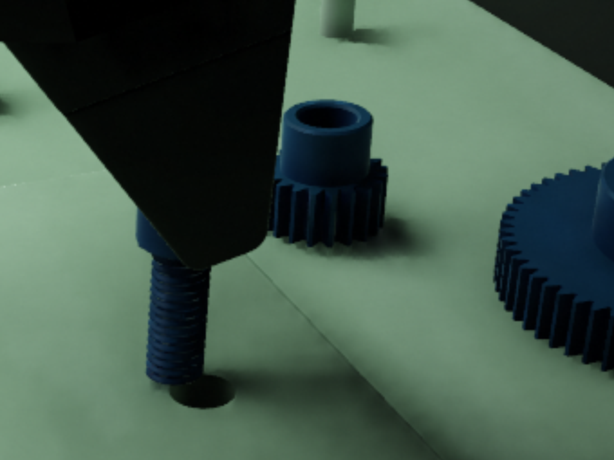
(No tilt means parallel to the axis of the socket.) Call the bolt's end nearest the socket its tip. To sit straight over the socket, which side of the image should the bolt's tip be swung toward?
Right

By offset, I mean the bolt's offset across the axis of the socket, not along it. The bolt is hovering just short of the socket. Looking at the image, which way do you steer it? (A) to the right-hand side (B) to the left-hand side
A

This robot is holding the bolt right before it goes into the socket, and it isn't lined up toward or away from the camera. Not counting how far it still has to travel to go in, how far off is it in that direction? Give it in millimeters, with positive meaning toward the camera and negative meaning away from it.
-3.2 mm
